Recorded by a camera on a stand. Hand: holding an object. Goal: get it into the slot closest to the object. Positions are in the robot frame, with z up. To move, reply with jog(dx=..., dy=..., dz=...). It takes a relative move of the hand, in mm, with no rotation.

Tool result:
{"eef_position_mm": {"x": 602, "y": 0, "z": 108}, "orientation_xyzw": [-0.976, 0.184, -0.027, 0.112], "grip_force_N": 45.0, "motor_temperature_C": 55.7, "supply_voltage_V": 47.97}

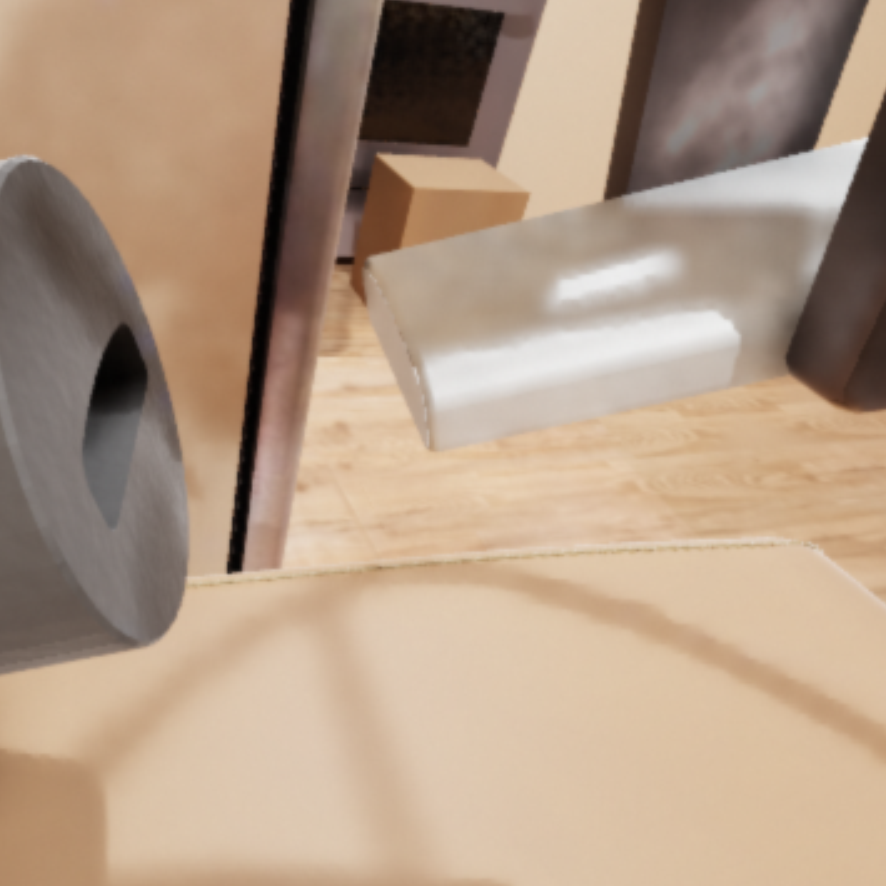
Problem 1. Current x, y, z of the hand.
{"x": 602, "y": 0, "z": 108}

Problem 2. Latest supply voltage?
47.97 V
